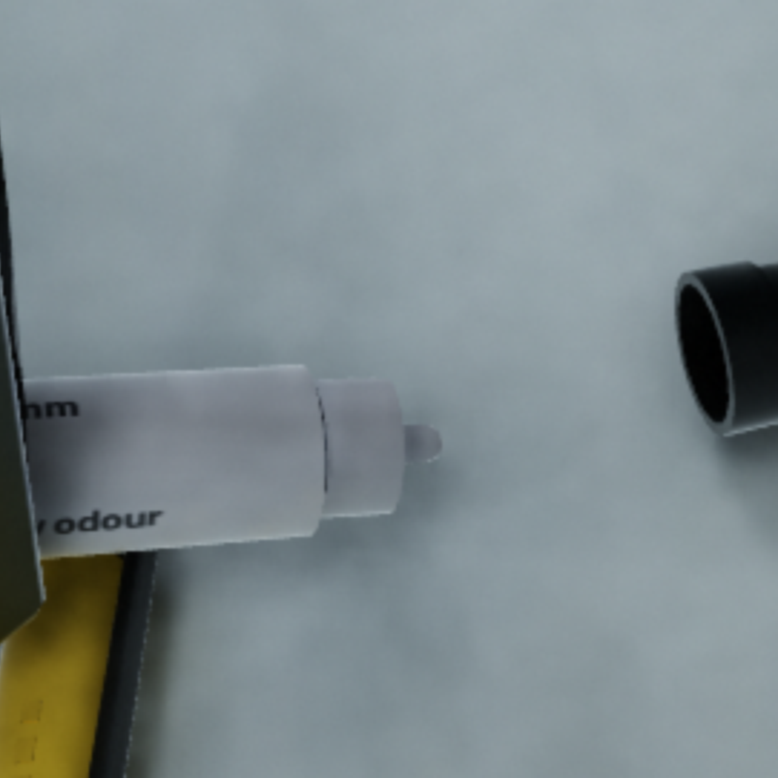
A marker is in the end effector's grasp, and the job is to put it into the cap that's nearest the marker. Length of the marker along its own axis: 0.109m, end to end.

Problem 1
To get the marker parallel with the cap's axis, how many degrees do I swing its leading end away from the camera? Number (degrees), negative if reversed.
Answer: -11
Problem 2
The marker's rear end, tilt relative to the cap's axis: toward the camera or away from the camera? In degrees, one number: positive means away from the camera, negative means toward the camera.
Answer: -11
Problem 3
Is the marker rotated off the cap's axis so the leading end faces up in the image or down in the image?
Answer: down
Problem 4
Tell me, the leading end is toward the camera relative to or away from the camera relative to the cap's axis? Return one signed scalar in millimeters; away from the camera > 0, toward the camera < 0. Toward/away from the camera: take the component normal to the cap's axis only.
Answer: 0.6
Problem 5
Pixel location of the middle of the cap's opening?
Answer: (703, 353)
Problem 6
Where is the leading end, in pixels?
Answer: (441, 442)
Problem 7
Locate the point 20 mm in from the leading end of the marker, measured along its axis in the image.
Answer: (229, 457)
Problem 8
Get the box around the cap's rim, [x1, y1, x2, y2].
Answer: [678, 284, 728, 423]
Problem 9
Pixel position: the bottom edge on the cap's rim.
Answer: (719, 424)
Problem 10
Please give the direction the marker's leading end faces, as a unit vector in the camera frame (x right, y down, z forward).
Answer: [0.92, -0.02, 0.40]
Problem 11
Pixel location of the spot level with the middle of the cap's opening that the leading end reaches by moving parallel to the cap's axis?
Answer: (707, 380)
